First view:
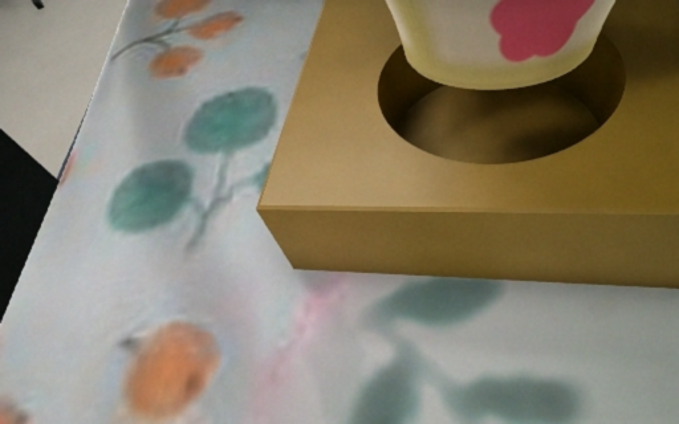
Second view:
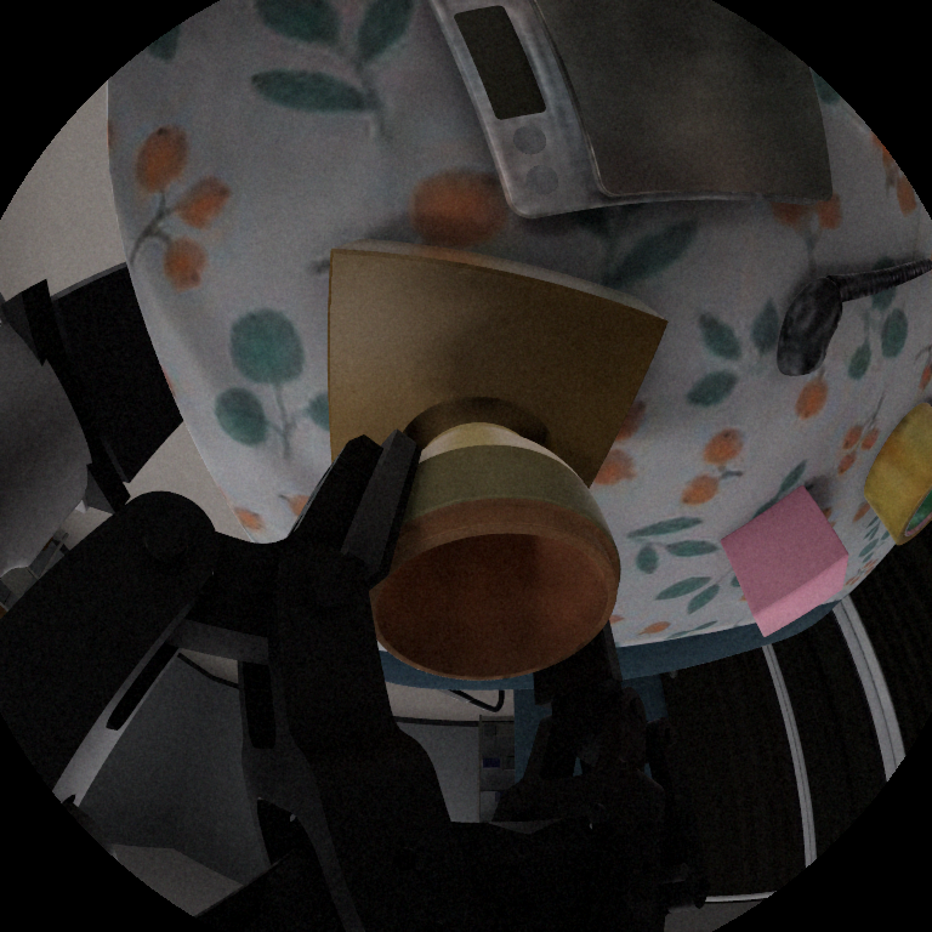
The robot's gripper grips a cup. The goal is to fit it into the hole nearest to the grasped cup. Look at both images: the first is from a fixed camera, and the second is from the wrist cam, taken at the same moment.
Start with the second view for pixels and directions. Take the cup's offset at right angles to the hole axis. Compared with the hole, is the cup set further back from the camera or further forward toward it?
Further forward
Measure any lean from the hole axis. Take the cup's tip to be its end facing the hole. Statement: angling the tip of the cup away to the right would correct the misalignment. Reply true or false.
true
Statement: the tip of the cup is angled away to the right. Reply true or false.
false
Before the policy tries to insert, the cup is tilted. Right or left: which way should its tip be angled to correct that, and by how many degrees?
Right, 4 degrees
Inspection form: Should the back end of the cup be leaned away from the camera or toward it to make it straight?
The back end should be leaned 11° away from the camera.
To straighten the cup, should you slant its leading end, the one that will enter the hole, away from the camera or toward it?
toward
